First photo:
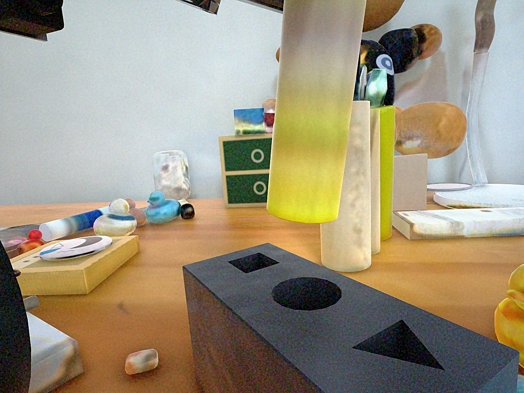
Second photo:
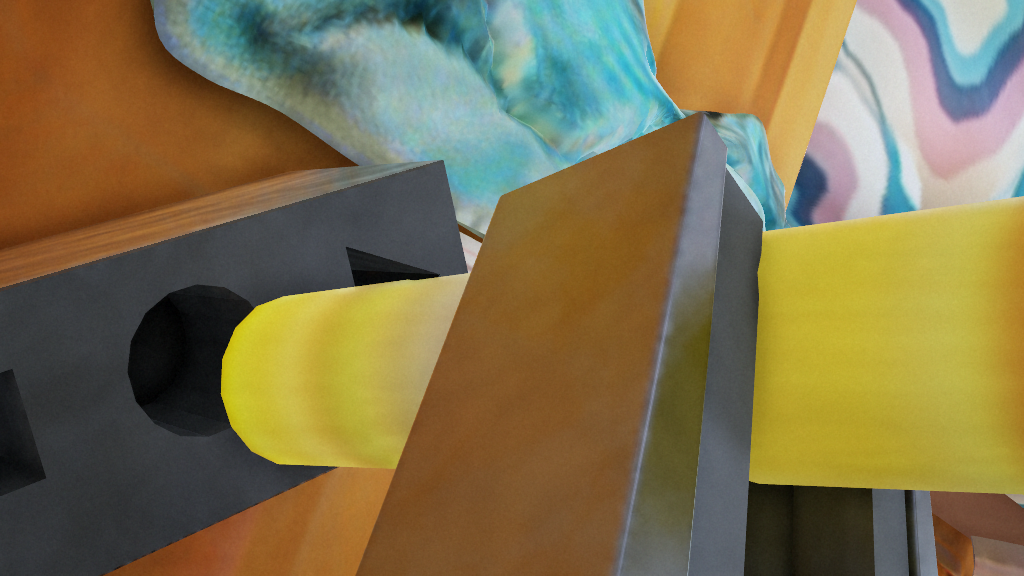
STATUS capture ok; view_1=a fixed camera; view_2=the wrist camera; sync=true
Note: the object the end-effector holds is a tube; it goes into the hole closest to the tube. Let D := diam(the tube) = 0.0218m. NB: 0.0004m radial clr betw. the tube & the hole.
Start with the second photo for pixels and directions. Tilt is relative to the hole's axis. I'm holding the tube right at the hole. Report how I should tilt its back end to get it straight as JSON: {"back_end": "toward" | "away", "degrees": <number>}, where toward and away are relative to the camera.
{"back_end": "toward", "degrees": 4}
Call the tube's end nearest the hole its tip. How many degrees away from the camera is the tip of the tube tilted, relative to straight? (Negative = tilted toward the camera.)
-4°
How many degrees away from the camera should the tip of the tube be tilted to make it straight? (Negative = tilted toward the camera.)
4°
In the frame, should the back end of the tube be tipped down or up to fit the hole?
down
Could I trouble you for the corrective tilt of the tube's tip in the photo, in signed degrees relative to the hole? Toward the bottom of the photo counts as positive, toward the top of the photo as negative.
-8°
